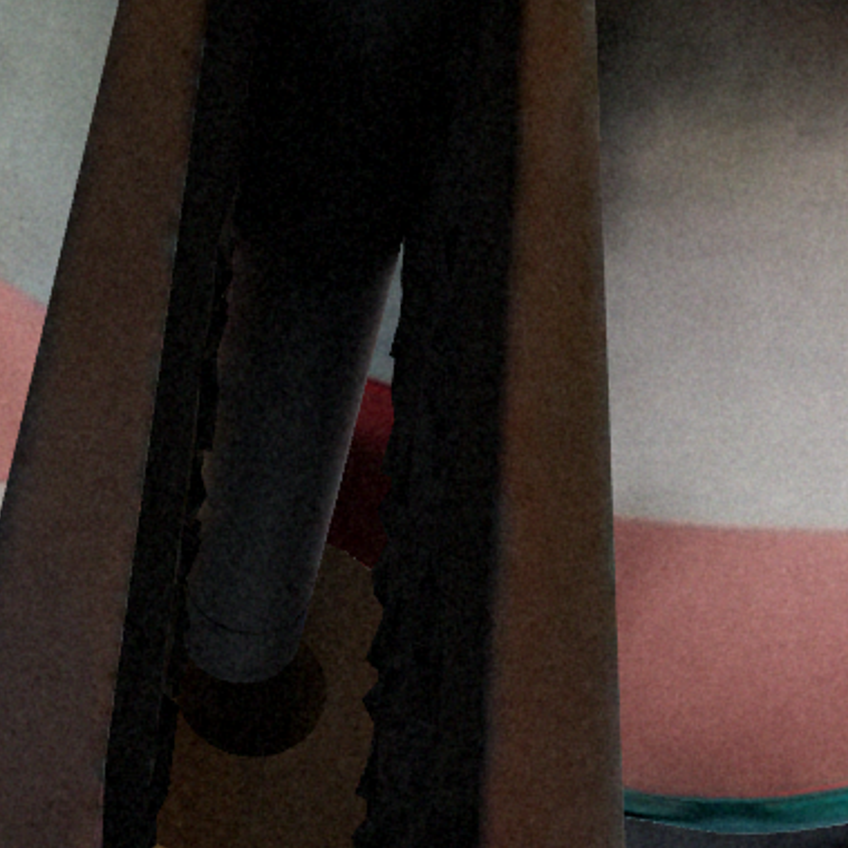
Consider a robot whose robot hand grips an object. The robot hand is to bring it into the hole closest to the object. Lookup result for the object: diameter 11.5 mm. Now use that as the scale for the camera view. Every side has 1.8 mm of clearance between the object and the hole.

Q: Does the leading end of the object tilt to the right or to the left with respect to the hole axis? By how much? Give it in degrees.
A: 2° right
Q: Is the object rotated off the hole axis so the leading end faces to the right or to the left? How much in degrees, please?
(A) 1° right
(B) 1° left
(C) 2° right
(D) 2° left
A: C
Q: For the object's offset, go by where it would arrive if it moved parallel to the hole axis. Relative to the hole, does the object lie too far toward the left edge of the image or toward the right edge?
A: It lies too far toward the left edge.
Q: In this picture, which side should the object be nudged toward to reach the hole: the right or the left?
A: It should be nudged toward the right.
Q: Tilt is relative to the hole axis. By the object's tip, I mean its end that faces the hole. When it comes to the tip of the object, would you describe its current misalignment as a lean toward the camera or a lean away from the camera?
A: Toward
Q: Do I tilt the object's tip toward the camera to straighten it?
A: No.
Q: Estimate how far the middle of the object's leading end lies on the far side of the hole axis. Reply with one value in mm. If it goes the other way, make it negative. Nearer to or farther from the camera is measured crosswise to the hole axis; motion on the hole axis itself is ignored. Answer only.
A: 1.5
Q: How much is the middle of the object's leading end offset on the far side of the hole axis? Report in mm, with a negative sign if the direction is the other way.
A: 1.5
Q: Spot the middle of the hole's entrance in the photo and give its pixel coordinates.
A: x=251, y=686
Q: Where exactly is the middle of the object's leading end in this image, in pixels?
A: x=239, y=632
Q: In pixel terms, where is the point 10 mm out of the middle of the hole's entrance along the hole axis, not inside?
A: x=264, y=641
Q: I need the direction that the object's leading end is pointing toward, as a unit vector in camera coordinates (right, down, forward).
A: [-0.17, 0.49, 0.85]
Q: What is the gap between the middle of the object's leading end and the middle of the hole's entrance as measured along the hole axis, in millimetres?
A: 7.7
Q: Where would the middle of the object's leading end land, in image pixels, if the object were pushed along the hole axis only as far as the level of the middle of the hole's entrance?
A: x=230, y=667
